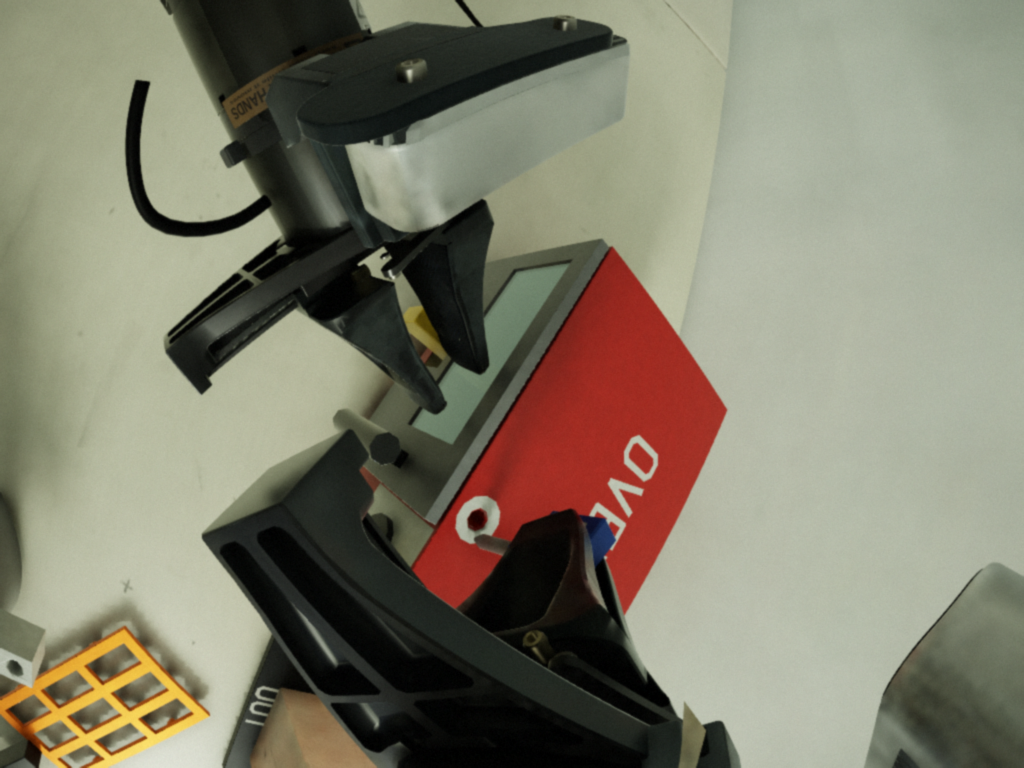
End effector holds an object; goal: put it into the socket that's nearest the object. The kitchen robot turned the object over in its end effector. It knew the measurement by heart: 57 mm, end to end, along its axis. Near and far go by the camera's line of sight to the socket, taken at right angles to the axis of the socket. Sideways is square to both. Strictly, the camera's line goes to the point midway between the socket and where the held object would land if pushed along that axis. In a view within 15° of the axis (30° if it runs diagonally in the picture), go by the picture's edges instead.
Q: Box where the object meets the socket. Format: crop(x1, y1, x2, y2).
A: crop(440, 490, 540, 590)
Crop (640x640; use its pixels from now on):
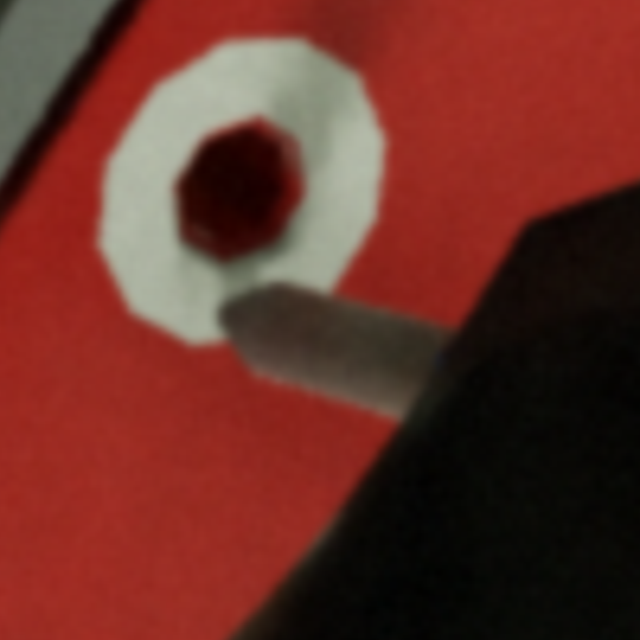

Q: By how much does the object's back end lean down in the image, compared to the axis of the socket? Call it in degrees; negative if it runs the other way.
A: -11

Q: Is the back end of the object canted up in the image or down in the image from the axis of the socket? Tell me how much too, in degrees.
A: up, 11 deg

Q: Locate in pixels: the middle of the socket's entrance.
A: [245, 192]

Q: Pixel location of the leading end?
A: [228, 314]

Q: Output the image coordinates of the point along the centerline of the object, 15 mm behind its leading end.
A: [374, 358]

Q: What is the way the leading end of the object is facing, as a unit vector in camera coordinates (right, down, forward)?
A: [-0.63, 0.09, 0.78]

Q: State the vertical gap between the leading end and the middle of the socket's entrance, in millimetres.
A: 1 mm

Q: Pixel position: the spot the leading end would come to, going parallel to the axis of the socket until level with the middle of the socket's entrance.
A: [220, 308]

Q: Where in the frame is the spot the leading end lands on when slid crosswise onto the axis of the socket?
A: [254, 198]

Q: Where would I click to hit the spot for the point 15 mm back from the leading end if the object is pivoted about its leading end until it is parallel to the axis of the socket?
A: [357, 406]

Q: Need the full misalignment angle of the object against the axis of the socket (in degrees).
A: 12 deg
